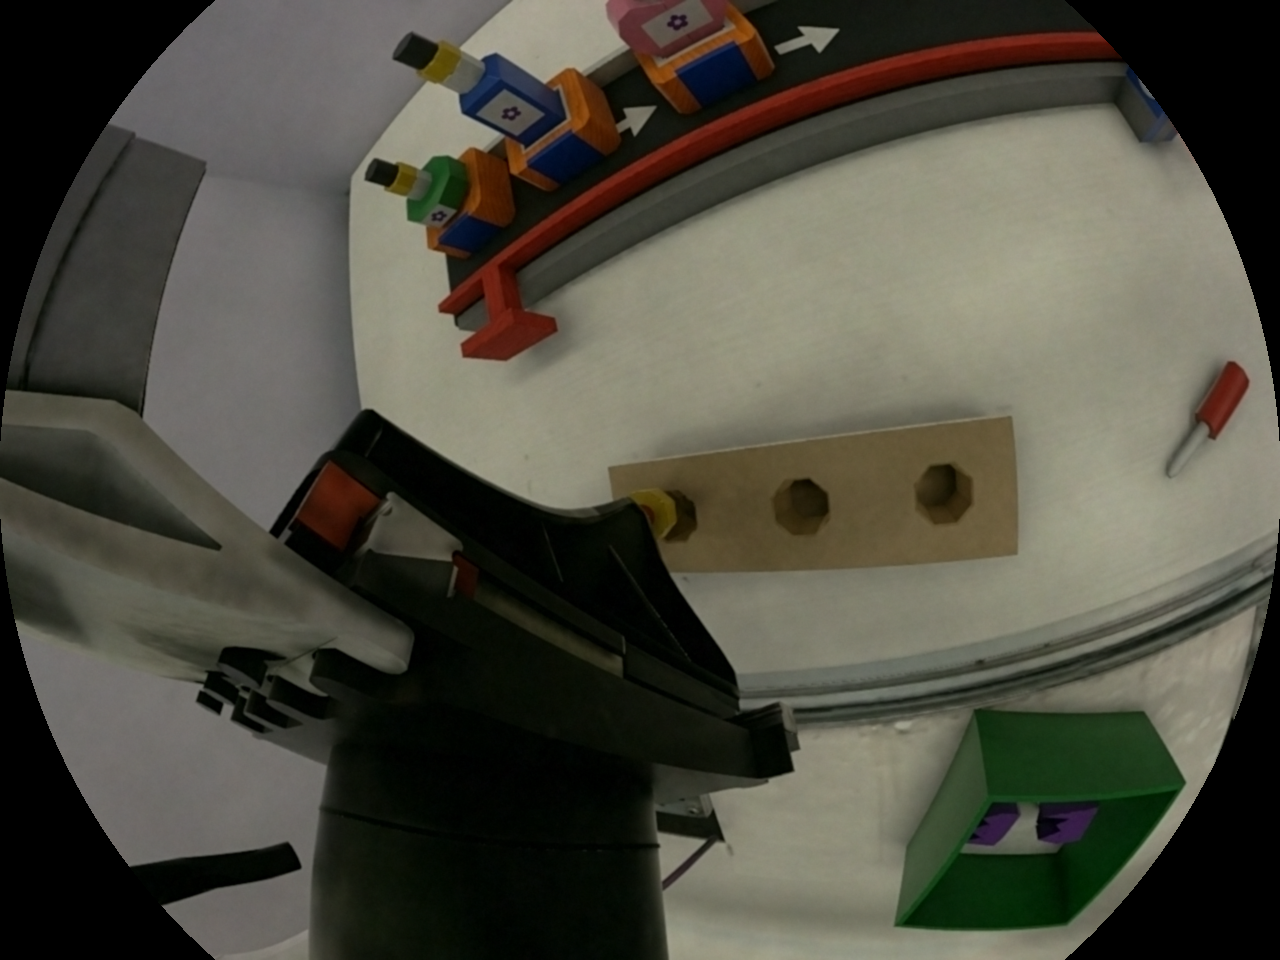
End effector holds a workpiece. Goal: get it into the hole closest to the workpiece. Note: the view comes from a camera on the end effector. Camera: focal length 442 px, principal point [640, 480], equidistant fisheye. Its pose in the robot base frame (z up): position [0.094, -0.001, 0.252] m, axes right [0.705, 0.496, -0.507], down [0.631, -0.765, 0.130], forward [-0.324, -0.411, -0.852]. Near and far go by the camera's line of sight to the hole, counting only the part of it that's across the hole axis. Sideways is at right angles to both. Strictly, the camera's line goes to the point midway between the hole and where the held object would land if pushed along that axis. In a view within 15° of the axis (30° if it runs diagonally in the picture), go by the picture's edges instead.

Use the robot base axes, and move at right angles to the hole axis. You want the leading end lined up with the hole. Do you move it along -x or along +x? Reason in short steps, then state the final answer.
Move toward the bottom of the picture ≈ 5.4 mm, along [0.88, -0.47, 0.00]
Move to the far side ≈ 0.3 mm, along [-0.47, -0.88, 0.00]
x: 5.4 × 0.88 + 0.3 × -0.47 = 4.6 mm
=> +x

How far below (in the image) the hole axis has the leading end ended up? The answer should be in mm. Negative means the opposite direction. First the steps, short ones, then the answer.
Leading end at [664, 508], hole at [672, 517]
Gap along the axis ≈ 4.0 mm
Pushed straight in, it lands at [668, 506]
Its miss has a component of 11.3 px toward the top of the picture
Scale that way ≈ 2.08 px/mm
Offset = 11.3 / 2.08 = 5.4 mm
=> -5.4

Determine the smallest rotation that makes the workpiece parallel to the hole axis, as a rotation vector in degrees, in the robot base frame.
[9, -5, 0]

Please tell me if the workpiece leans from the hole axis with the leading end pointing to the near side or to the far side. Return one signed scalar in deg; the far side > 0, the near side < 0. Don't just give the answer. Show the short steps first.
Leading end at [664, 508]
20 mm back along its center line: [650, 514]
If it were straight, that would be at [643, 516]
The difference has a component of 7.2 px to the near side
At about 1.97 px/mm, that's 7.2 / 1.97 = 3.7 mm
Its tail end leans asin(3.7 / 20) = 11° that way, so its leading end points to the far side
=> 11

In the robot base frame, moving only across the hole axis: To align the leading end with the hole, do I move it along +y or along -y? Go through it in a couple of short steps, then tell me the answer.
Move toward the bottom of the picture ≈ 5.4 mm, along [0.88, -0.47, 0.00]
Move to the far side ≈ 0.3 mm, along [-0.47, -0.88, 0.00]
y: 5.4 × -0.47 + 0.3 × -0.88 = -2.8 mm
=> -y

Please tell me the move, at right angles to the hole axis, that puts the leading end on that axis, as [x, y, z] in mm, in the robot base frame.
[4.6, -2.8, 0.0]

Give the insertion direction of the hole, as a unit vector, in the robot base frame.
[0.00, 0.00, -1.00]

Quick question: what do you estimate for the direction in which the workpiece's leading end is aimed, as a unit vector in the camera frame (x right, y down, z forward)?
[0.35, -0.07, 0.93]

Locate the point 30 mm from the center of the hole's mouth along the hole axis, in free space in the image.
[640, 531]
